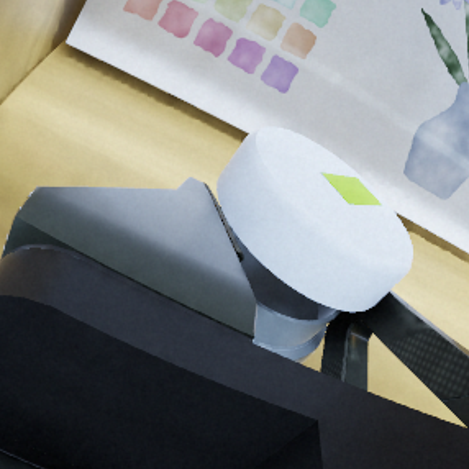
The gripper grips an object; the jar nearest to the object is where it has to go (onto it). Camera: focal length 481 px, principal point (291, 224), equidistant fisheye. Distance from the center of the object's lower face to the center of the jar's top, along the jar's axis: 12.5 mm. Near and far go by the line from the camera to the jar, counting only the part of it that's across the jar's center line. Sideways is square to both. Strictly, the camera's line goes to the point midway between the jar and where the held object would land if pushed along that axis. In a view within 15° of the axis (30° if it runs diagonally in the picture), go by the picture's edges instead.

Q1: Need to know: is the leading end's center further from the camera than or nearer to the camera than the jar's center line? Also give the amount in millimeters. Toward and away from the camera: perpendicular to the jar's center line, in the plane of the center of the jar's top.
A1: nearer, 6.2 mm
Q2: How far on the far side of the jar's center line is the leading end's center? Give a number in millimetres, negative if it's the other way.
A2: -6.2
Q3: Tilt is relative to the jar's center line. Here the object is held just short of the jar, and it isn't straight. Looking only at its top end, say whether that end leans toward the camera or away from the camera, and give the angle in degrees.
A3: Away from the camera, 8°
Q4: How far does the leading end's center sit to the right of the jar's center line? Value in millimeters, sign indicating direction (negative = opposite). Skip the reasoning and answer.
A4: -0.1
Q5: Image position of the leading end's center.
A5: (301, 234)
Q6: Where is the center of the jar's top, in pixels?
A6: (283, 256)
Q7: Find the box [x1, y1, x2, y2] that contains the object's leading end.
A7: [215, 167, 377, 314]
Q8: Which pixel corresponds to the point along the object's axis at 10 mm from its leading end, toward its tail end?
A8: (327, 203)
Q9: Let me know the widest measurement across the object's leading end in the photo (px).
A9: 201 px
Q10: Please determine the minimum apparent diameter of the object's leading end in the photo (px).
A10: 87 px
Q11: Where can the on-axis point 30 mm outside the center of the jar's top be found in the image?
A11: (354, 174)
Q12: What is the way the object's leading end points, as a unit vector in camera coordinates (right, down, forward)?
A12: [-0.58, 0.70, 0.42]
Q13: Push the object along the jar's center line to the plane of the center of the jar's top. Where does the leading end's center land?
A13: (273, 266)
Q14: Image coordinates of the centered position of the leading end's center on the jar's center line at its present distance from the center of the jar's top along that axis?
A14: (310, 224)
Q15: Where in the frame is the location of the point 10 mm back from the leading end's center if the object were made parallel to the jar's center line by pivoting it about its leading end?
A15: (326, 206)
